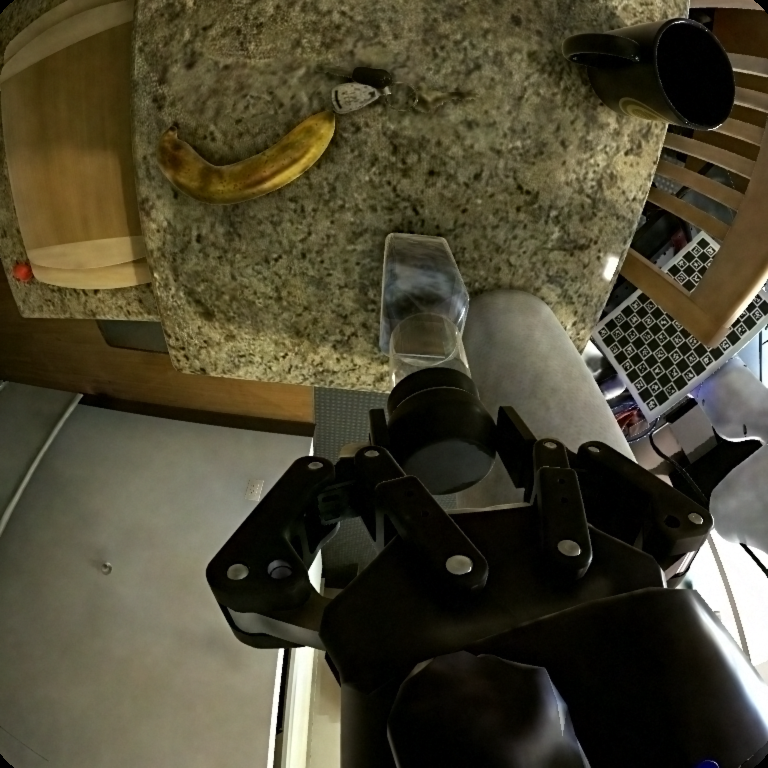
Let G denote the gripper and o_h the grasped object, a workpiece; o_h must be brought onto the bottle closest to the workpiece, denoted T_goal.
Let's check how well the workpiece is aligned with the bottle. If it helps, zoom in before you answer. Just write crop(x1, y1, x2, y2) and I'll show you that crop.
crop(330, 330, 510, 510)
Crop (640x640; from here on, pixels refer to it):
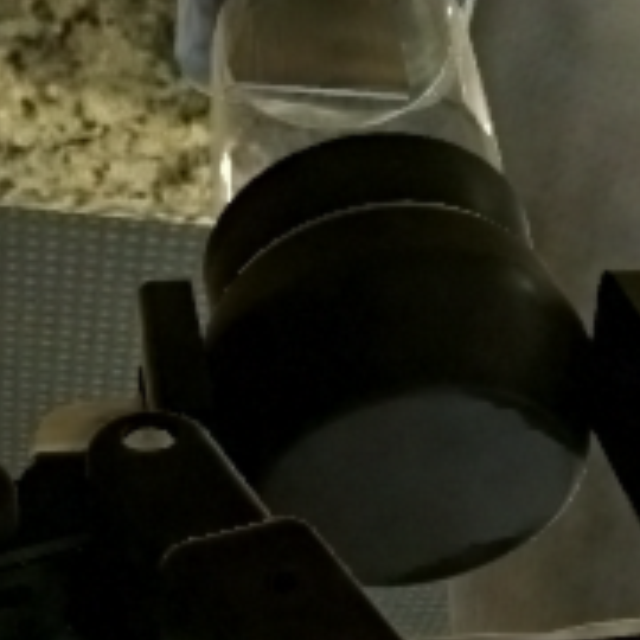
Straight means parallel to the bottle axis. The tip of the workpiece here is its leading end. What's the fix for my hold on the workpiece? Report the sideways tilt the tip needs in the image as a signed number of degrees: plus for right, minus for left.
4°
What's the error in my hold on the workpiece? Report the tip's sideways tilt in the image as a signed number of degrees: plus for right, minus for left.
-4°
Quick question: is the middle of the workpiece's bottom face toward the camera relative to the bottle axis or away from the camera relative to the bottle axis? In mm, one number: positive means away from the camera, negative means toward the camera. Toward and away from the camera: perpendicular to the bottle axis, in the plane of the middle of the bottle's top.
2.1
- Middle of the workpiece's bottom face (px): (367, 263)
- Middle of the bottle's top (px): (359, 201)
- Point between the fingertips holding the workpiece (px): (391, 331)
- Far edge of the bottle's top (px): (370, 300)
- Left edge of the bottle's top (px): (216, 218)
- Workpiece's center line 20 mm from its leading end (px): (388, 364)
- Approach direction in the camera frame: [0.02, -0.66, 0.75]
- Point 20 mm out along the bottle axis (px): (370, 297)
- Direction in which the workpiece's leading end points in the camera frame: [-0.04, -0.63, 0.77]
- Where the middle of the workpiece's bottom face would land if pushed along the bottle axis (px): (361, 211)
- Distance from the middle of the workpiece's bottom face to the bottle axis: 2.2 mm
